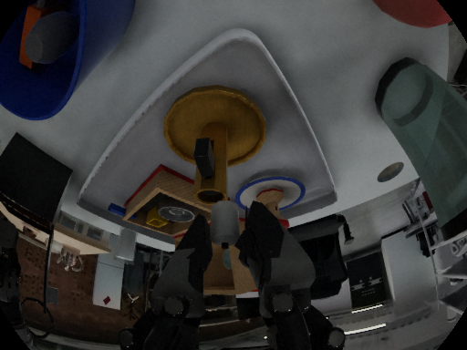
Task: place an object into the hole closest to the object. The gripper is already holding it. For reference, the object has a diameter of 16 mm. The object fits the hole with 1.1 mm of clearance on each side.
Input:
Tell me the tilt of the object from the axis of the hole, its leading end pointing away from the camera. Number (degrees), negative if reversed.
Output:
+5
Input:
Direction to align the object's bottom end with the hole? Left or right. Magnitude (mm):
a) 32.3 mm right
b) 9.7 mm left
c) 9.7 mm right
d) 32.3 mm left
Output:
b
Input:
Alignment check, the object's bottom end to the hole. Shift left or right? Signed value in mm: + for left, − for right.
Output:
+9.7
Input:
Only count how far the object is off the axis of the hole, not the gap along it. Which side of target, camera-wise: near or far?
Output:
Near.
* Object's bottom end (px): (225,206)
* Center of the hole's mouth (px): (210,197)
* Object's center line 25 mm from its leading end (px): (224,245)
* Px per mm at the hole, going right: 1.4
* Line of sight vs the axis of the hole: 61°
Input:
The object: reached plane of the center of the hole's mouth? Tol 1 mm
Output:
No
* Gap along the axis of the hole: 12.1 mm
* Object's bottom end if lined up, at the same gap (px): (209,213)
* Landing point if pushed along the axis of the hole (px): (225,189)
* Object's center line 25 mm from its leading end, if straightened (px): (225,246)
